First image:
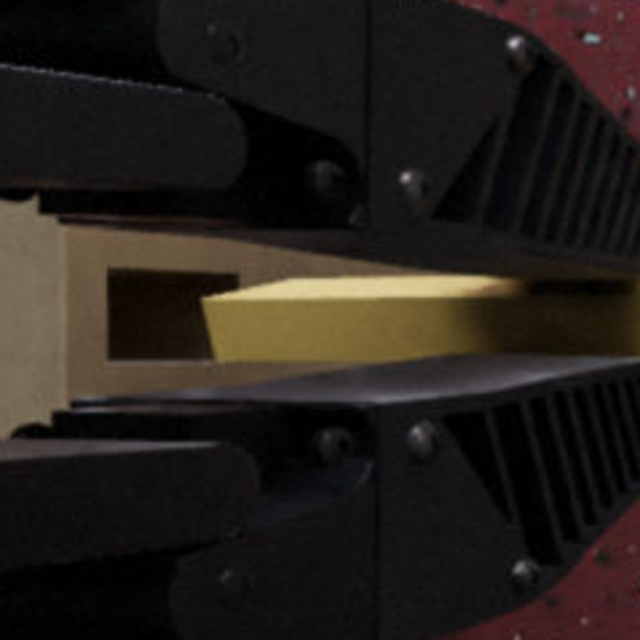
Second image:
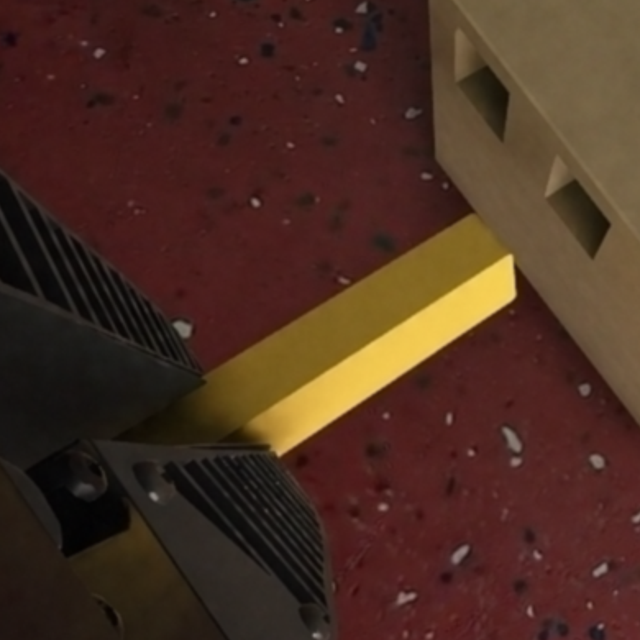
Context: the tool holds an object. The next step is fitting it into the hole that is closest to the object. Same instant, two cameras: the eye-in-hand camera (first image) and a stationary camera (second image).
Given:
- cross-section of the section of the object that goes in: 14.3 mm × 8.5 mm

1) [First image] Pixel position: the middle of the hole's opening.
[176, 316]
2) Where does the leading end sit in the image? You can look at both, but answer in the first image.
[254, 318]
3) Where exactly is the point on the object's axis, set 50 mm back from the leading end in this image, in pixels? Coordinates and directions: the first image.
[571, 315]
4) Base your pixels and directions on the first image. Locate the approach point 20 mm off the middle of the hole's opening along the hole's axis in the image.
[301, 316]
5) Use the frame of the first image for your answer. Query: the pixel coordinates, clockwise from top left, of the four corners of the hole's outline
[107, 267], [238, 273], [239, 361], [107, 365]
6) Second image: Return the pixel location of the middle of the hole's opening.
[575, 210]
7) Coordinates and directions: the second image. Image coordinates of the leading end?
[496, 256]
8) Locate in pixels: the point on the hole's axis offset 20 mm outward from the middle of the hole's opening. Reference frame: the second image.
[465, 282]
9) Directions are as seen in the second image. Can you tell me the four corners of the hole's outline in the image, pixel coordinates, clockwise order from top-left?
[556, 153], [611, 224], [592, 260], [544, 197]
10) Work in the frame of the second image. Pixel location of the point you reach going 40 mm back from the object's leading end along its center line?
[235, 422]
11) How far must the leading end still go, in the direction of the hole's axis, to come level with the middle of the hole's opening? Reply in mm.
14.4 mm
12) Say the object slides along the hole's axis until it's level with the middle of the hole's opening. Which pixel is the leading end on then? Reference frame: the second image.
[575, 204]
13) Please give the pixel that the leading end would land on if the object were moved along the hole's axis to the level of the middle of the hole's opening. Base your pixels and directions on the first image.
[164, 319]
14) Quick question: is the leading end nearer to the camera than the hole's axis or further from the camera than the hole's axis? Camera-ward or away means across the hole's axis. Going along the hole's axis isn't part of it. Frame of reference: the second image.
Nearer
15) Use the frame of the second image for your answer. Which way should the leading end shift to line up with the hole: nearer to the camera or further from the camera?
Further
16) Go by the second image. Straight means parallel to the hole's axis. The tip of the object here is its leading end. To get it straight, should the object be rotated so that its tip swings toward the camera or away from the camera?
Toward the camera
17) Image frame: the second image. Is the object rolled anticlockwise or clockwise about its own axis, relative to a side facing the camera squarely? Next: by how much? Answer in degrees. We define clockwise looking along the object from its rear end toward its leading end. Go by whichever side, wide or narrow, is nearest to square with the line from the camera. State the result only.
Anticlockwise, 26°
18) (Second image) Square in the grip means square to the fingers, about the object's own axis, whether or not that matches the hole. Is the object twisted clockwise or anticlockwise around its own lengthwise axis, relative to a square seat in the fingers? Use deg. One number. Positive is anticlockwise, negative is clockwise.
13
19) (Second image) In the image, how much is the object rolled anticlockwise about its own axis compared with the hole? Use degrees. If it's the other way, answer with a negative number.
13
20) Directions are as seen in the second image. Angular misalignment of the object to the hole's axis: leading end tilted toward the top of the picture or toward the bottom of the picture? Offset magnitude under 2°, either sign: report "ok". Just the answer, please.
ok
